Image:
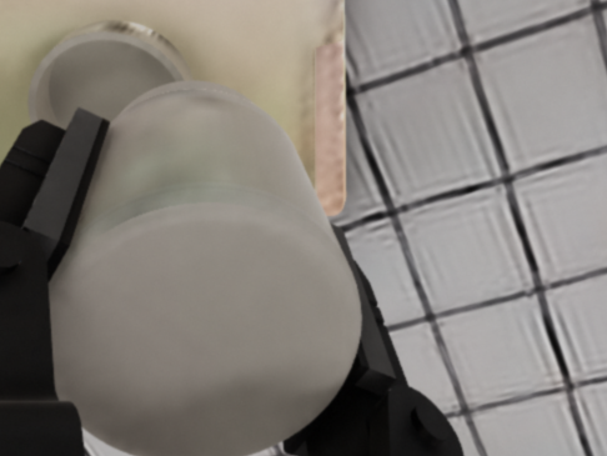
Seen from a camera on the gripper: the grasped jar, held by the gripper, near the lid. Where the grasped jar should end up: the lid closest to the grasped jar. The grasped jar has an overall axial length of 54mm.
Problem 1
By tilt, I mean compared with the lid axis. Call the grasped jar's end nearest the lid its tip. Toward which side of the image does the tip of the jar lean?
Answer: Left
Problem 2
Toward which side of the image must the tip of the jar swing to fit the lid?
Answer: Right
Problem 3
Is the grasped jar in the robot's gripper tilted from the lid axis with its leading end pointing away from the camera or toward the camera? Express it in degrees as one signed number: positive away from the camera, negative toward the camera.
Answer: 3.9
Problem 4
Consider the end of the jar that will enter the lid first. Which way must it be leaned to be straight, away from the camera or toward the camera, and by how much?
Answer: Toward the camera, 3.9°
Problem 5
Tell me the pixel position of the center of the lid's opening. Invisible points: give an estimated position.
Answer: (109, 111)
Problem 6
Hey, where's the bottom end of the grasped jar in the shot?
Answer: (191, 163)
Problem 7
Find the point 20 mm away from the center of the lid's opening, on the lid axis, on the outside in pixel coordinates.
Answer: (91, 145)
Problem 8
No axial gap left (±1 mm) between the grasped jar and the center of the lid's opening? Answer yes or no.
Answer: No
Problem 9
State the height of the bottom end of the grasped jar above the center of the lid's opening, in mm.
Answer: 25.5
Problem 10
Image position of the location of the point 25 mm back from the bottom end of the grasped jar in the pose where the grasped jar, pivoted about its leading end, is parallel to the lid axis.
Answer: (179, 230)
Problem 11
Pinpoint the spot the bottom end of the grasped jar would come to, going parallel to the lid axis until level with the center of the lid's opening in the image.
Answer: (199, 117)
